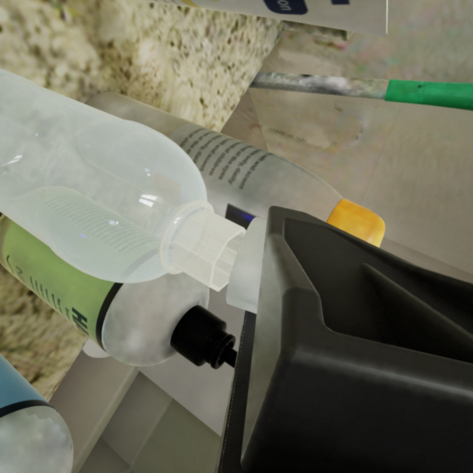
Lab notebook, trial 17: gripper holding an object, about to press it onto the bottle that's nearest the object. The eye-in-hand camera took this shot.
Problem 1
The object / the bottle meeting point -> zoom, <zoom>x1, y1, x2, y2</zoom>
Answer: <zoom>160, 190, 290, 320</zoom>
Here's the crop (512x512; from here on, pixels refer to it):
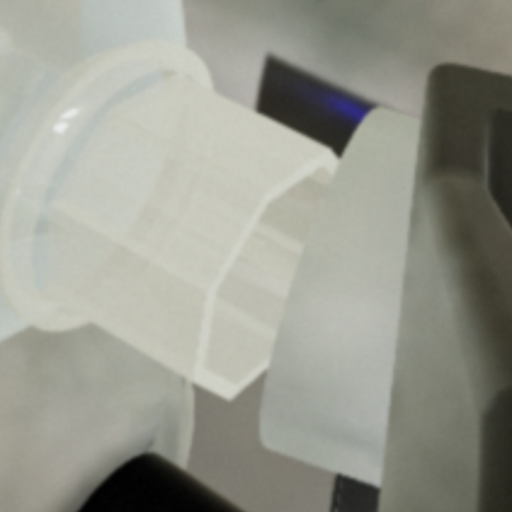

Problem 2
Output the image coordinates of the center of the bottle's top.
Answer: (278, 276)

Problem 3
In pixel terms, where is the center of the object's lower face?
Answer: (324, 276)

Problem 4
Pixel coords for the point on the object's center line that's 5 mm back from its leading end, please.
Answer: (383, 295)

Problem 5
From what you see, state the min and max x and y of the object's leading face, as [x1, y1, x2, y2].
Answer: [257, 105, 383, 447]

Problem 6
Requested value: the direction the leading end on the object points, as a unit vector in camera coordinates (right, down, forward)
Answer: [-0.93, -0.30, 0.19]

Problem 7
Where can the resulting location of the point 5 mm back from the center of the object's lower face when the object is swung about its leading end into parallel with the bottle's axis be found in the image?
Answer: (376, 303)

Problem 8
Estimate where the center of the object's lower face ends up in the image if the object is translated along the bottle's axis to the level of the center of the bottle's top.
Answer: (281, 253)

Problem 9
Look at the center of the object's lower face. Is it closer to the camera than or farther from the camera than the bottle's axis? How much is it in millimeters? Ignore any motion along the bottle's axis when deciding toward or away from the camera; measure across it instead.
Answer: closer, 2.0 mm

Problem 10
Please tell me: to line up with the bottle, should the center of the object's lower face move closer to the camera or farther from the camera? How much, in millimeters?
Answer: farther, 2.0 mm

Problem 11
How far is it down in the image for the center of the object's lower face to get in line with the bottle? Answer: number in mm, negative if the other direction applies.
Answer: +1.8

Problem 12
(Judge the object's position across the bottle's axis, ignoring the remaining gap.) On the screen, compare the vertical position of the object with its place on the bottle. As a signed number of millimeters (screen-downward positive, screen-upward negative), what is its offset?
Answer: -1.8 mm

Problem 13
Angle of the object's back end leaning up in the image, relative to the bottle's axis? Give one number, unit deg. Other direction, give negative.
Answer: +9

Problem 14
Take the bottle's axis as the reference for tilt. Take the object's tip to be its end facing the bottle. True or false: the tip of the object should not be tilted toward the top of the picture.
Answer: False

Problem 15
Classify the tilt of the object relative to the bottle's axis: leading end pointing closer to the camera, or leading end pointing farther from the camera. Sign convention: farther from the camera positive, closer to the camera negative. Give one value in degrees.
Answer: -12

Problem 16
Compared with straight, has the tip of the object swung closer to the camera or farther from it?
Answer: closer
